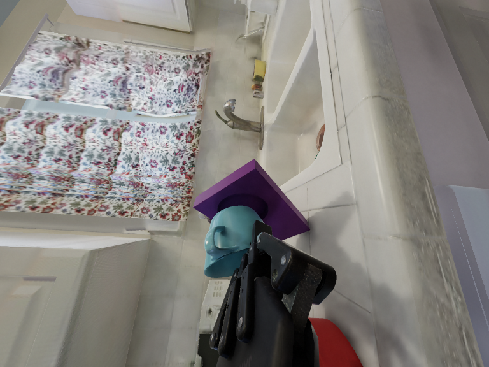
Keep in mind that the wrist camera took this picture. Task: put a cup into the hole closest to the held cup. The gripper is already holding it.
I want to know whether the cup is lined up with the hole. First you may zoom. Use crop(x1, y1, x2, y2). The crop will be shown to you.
crop(170, 160, 310, 300)
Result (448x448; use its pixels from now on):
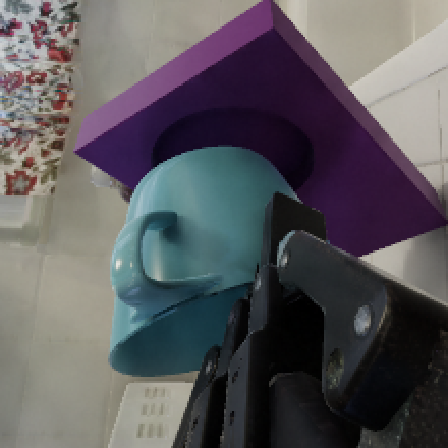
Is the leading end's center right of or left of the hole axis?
Left
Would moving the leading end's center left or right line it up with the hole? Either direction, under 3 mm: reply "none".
Right
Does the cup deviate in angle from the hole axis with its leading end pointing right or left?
Left
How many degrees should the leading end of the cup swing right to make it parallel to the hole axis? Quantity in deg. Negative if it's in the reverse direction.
14
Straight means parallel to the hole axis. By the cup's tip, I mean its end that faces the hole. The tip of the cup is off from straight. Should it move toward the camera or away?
away
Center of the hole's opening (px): (233, 164)
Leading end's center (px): (203, 184)
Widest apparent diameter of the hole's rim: 164 px
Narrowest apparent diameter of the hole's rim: 103 px
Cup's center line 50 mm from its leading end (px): (229, 291)
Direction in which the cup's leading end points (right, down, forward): [-0.26, -0.72, 0.65]
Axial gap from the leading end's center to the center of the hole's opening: 11.5 mm
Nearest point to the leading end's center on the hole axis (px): (233, 183)
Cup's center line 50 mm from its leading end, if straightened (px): (198, 289)
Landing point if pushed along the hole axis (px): (204, 165)
